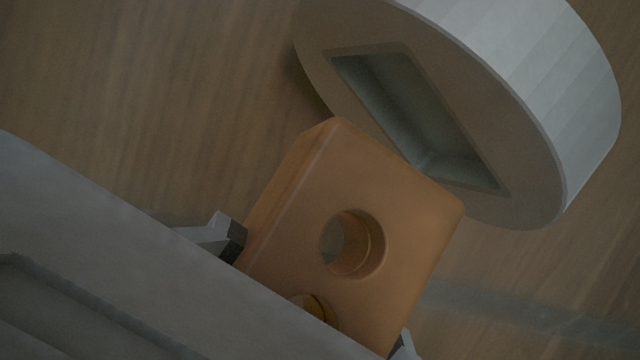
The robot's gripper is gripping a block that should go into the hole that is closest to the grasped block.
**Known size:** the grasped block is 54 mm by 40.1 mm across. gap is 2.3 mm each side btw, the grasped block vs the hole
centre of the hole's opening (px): [412, 122]
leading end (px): [381, 164]
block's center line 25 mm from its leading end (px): [345, 226]
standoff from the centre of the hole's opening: 15.0 mm
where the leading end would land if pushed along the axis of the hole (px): [408, 133]
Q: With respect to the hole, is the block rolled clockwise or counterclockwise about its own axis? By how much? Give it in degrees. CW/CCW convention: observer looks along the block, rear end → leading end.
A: 16.1° counterclockwise
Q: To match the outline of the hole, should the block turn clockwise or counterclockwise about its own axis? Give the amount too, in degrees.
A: 16.1° clockwise
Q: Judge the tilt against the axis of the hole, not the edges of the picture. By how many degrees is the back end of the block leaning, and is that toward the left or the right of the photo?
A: 10.0°, toward the right.
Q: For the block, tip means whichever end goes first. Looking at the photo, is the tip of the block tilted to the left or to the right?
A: To the left.
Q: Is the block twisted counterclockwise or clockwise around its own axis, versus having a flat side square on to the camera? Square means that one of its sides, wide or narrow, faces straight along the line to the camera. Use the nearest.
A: clockwise
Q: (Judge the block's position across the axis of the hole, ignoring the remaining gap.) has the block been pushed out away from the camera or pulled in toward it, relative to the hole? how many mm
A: pushed out away from the camera, 9.6 mm
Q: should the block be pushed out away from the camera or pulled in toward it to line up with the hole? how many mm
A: pulled in toward the camera, 9.6 mm
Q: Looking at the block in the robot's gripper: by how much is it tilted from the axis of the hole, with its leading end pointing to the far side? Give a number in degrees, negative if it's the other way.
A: -2.3
